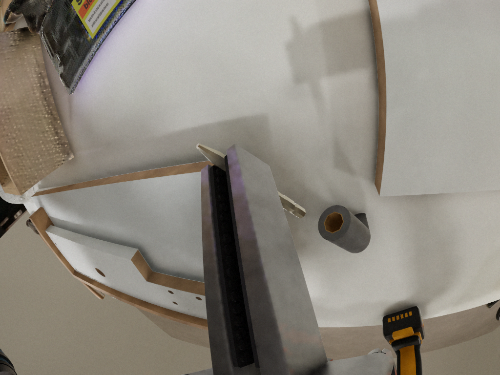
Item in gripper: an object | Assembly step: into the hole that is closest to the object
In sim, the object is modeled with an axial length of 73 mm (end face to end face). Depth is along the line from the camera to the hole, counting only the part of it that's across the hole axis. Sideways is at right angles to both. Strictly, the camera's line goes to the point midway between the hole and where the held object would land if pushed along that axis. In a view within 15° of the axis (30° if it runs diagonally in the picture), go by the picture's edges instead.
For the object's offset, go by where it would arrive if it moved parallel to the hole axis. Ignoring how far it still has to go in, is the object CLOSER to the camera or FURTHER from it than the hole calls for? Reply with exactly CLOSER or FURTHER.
FURTHER
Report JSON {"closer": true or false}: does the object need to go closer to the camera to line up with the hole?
{"closer": true}
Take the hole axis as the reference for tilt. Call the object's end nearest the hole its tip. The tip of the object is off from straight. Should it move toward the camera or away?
toward
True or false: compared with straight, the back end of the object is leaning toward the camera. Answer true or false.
true
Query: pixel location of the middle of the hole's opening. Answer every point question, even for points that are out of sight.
(333, 222)
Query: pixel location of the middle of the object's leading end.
(301, 213)
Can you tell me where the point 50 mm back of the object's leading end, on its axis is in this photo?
(240, 173)
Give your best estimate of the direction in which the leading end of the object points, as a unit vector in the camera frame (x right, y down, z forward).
[0.67, 0.41, 0.62]
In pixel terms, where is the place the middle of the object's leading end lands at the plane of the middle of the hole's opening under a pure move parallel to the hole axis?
(313, 221)
